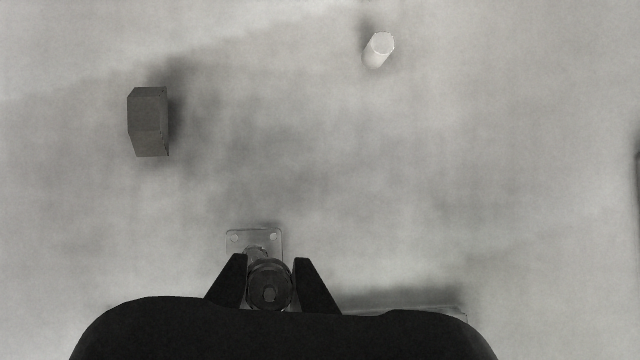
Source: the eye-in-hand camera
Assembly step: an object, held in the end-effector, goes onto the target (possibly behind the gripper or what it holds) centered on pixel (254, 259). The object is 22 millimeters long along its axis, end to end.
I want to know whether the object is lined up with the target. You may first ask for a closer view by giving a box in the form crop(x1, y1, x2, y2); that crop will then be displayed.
crop(200, 210, 330, 340)
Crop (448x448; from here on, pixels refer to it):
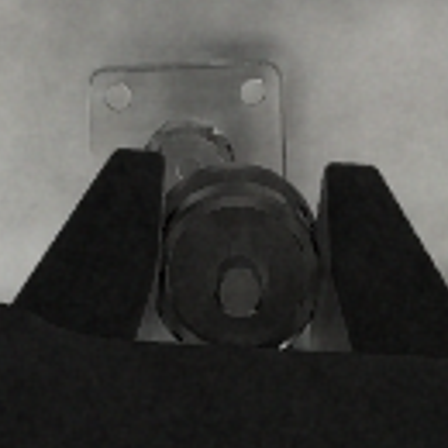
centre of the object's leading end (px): (232, 248)
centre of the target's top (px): (187, 170)
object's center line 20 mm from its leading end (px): (239, 288)
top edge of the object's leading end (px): (233, 161)
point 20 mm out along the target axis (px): (187, 184)
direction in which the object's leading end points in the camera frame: [-0.10, 0.00, 0.99]
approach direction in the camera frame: [-0.09, 0.07, 0.99]
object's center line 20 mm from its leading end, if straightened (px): (236, 271)
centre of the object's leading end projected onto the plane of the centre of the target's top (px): (231, 243)
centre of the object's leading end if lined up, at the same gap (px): (187, 174)
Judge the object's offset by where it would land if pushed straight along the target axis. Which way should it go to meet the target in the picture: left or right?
Left
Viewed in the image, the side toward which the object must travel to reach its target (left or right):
Left
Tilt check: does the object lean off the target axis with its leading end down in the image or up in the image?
up
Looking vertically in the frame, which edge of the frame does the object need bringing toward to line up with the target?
The top edge
